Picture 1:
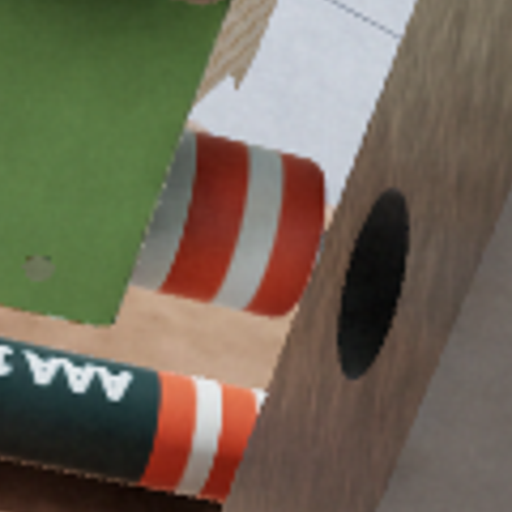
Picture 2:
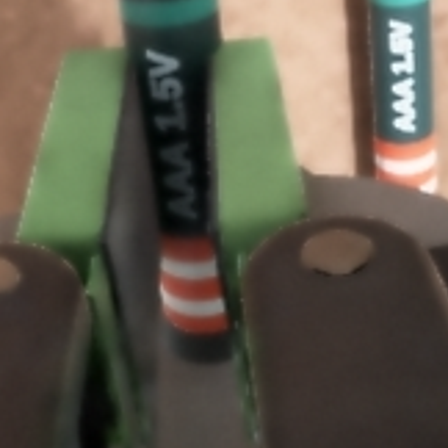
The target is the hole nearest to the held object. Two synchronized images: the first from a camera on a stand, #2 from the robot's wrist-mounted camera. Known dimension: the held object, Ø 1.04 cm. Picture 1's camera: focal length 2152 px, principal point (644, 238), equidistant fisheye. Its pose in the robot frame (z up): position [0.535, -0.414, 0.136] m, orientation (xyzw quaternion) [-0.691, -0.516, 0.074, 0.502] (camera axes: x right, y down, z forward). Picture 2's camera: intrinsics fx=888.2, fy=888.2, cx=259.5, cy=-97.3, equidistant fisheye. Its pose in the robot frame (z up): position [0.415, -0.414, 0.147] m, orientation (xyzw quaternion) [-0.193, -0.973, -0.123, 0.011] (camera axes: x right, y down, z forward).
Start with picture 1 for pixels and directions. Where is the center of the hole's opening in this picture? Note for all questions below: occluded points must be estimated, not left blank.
(371, 283)
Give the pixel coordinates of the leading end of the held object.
(317, 244)
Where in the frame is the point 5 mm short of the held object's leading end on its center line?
(242, 226)
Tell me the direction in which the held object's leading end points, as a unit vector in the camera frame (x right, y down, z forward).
[0.89, 0.22, 0.40]
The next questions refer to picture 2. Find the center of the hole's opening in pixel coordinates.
(211, 330)
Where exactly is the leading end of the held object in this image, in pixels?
(208, 314)
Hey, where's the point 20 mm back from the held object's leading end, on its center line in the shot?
(190, 177)
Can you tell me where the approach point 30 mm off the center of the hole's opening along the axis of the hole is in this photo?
(184, 127)
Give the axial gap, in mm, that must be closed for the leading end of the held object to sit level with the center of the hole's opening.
4 mm
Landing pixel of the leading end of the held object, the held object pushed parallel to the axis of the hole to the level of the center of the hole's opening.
(212, 340)
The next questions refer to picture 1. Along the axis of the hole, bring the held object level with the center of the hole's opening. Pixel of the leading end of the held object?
(382, 260)
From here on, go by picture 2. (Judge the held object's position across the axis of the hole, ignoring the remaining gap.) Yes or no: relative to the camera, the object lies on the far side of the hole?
No
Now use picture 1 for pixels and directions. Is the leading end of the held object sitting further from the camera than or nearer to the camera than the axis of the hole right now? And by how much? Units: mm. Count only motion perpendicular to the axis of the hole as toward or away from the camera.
1 mm nearer
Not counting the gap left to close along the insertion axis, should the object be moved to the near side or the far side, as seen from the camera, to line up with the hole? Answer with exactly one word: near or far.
far
